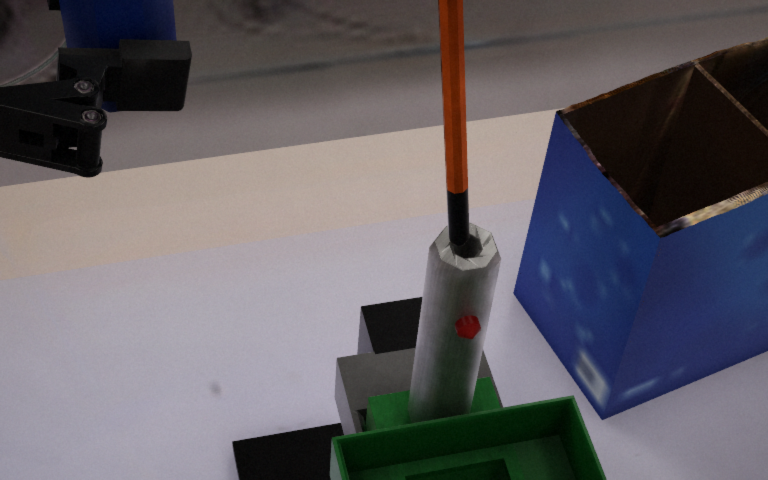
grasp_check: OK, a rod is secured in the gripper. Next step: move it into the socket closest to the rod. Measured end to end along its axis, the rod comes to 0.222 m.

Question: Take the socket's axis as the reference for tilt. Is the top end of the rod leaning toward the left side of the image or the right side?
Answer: Left side
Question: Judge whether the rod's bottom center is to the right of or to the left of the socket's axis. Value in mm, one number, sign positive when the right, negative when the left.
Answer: -2.7
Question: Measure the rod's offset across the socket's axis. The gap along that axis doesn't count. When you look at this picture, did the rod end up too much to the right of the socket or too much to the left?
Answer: left
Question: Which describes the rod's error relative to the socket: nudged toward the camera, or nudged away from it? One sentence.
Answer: It's nudged toward the camera.
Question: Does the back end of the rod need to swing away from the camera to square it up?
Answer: No
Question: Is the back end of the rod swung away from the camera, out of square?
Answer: Yes
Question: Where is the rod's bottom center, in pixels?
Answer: (459, 242)
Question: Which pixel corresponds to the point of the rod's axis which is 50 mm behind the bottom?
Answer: (455, 136)
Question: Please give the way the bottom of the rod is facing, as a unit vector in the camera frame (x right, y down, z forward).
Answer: [0.07, 0.69, 0.72]
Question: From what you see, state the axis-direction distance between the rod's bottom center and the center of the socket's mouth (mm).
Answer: 2.3 mm
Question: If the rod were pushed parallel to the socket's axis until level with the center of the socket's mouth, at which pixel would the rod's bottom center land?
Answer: (458, 246)
